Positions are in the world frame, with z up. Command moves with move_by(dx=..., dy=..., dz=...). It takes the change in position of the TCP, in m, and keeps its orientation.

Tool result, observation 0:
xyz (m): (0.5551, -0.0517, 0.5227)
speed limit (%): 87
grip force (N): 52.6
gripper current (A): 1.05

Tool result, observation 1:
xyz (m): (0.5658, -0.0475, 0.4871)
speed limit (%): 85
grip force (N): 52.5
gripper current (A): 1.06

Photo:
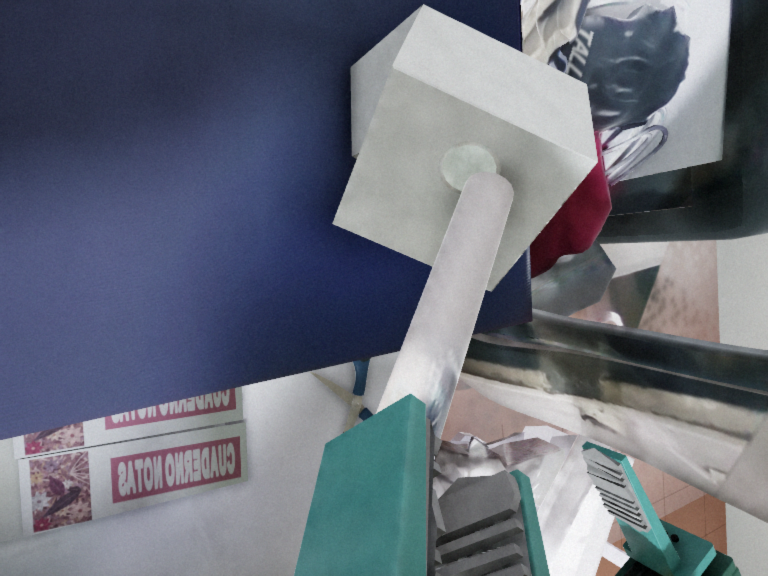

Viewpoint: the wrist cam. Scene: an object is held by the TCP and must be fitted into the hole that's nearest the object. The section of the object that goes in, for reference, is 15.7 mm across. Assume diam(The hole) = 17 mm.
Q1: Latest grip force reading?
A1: 52.5 N
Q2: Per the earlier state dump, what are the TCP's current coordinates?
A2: (0.5658, -0.0475, 0.4871)
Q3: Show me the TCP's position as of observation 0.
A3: (0.5551, -0.0517, 0.5227)
